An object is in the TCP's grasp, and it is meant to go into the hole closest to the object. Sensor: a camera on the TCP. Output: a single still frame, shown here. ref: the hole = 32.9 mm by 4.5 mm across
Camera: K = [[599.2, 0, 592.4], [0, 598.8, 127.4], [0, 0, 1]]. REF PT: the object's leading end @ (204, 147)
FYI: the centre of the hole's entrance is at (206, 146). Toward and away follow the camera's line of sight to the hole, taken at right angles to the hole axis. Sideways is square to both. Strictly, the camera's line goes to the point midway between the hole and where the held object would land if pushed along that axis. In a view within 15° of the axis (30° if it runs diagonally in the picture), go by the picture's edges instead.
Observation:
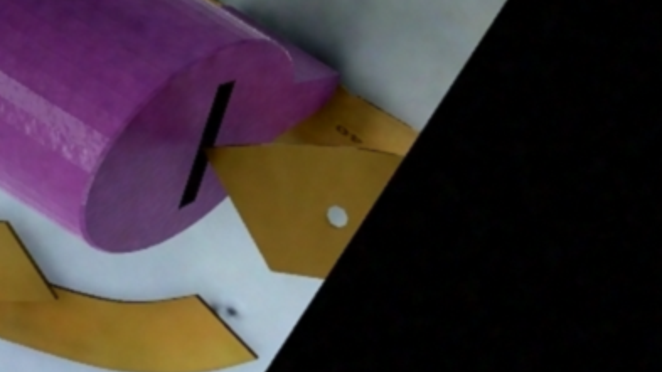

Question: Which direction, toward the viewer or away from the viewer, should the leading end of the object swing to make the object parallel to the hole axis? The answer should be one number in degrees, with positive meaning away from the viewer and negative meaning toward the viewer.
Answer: 0.8
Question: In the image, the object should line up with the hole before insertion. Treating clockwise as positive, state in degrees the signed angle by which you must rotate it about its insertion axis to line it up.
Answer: -8.2°
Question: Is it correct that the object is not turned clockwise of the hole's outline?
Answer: No
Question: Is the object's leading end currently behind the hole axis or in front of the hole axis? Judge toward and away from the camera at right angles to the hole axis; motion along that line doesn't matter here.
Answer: In front
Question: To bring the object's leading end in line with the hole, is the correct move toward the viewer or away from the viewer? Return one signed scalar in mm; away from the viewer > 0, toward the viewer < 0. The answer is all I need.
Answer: 3.9
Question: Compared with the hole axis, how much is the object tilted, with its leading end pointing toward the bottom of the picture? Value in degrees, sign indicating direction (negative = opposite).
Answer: -0.7
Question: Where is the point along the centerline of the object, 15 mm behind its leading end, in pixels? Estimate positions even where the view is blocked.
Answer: (266, 187)
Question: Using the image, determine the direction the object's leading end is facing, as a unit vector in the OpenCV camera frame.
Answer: [-0.84, -0.54, -0.01]
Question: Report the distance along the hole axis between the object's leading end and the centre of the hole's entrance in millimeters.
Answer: 1.7 mm
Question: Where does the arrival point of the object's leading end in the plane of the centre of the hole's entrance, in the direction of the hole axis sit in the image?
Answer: (197, 142)
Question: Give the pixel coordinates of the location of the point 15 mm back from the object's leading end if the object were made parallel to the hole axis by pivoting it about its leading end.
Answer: (267, 186)
